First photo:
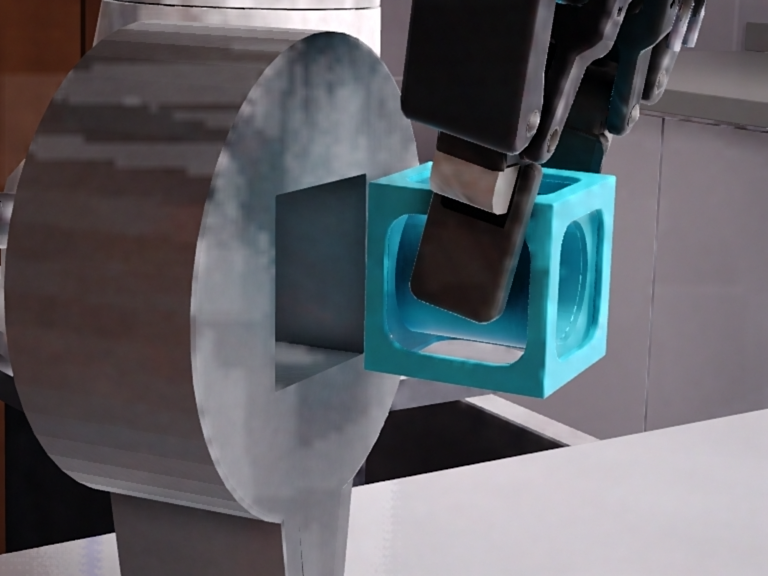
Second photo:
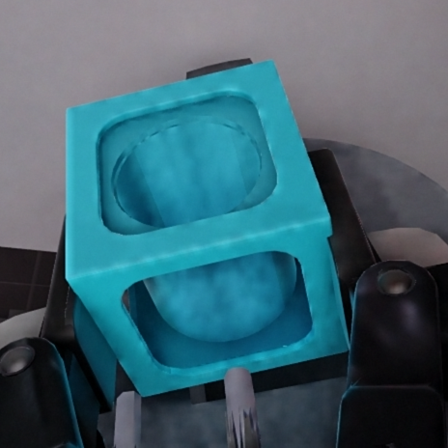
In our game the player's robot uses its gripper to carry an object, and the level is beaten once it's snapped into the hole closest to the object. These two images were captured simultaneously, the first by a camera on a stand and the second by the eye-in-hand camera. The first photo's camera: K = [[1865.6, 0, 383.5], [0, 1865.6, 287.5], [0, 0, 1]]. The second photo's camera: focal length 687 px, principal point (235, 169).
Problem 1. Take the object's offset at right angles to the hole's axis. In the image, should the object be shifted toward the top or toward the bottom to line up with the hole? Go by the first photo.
Toward the bottom

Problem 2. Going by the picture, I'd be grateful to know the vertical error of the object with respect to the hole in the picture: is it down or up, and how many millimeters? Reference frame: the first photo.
Up, 6.8 mm

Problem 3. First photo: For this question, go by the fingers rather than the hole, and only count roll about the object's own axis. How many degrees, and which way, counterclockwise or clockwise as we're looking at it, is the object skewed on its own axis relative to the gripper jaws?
2 degrees counterclockwise

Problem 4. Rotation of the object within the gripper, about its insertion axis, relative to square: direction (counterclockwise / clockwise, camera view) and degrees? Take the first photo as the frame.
counterclockwise, 2°

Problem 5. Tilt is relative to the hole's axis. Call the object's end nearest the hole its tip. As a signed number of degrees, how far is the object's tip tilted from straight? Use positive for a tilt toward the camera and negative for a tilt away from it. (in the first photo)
+2°

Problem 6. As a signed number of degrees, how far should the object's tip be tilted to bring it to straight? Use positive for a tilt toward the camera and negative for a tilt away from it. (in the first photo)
-2°

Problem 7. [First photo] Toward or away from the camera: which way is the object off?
Away from the camera

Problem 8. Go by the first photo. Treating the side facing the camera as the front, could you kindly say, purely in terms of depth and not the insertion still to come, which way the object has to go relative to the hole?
Toward the front
